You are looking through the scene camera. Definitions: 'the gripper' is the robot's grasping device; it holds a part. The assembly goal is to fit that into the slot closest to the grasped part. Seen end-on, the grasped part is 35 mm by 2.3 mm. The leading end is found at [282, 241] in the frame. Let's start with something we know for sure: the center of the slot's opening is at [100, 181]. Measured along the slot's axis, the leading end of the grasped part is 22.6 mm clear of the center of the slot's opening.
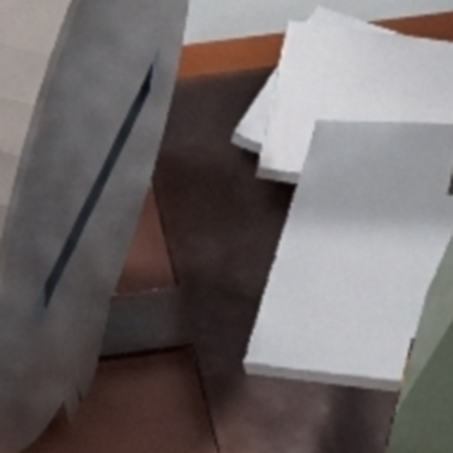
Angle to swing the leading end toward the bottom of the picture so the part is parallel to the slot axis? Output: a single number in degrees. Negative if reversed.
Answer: -11

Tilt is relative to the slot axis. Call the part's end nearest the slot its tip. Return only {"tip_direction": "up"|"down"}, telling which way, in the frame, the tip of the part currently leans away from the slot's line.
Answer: {"tip_direction": "down"}

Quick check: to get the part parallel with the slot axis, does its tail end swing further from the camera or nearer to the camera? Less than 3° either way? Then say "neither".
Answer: Further

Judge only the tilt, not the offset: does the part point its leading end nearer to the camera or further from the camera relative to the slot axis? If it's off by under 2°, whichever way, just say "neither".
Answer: Further

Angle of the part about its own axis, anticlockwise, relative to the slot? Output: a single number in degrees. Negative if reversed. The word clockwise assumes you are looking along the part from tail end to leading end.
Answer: 6

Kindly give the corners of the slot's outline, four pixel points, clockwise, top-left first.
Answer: [153, 61], [150, 90], [44, 311], [44, 286]

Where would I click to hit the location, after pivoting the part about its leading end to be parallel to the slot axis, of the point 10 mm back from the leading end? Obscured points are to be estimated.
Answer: [367, 265]

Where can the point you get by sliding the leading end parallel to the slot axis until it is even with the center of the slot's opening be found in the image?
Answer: [100, 190]
